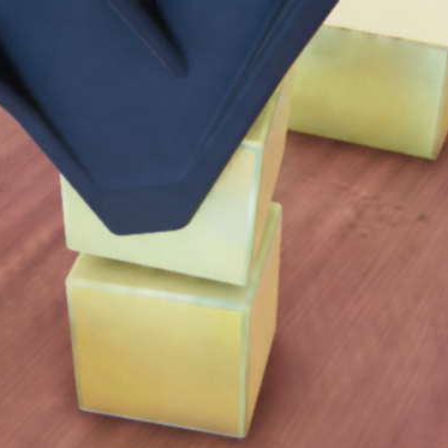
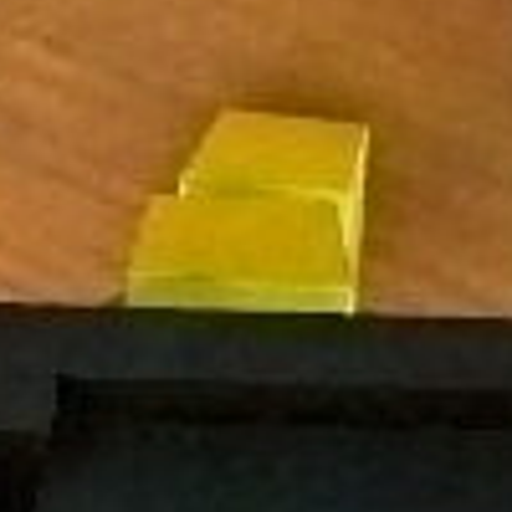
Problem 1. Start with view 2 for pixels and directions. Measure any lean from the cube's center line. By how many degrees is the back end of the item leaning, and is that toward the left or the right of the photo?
9°, toward the right.

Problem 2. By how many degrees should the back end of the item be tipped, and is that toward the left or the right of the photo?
9°, toward the left.

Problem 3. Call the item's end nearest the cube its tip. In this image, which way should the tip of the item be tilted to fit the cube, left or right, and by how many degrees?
Right, 9 degrees

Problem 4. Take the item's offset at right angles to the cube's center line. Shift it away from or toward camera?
Toward

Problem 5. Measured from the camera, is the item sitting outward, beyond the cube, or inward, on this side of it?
Outward

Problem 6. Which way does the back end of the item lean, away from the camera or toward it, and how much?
Toward the camera, 8 degrees.

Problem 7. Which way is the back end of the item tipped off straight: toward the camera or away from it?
The back end is tipped toward the camera.

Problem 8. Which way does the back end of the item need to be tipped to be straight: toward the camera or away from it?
The back end needs to be tipped away from the camera.

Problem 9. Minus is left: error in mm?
-2 mm
